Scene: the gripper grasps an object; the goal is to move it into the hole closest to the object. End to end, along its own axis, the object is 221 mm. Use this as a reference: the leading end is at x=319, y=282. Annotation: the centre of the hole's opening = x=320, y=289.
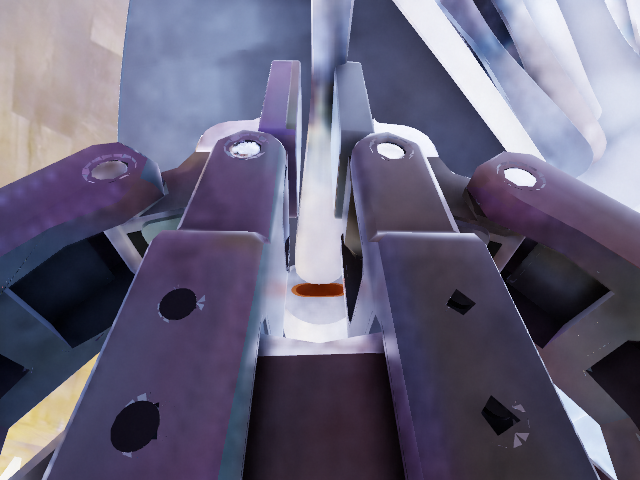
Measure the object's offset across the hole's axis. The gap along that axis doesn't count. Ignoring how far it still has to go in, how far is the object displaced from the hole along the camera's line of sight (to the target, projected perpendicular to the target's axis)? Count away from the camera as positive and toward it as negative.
-1.8 mm

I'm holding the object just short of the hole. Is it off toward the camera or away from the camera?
It's off toward the camera.

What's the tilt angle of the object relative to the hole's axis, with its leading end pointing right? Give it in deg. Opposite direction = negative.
-0.2

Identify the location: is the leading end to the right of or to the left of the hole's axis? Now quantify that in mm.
0.4 mm left
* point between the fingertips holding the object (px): x=315, y=99
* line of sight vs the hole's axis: 36.3°
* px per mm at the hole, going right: 2.2
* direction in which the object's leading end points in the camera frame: [-0.03, 0.70, 0.71]
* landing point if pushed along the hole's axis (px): x=319, y=293
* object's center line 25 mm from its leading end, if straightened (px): x=321, y=243
